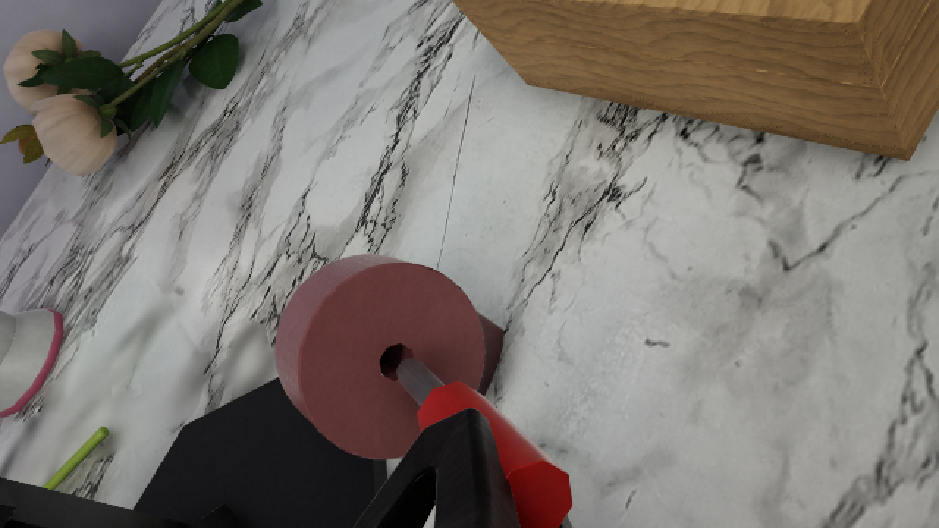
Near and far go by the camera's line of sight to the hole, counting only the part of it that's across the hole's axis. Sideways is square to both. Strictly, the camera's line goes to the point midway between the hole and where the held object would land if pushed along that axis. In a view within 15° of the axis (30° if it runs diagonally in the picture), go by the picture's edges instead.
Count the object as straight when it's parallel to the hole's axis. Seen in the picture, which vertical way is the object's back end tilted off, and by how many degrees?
Down, 7.2°
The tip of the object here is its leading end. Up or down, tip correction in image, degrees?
Down 7.2°
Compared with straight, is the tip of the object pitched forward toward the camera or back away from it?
The tip is pitched back away from the camera.
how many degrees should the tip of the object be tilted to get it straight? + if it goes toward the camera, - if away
+2.3°
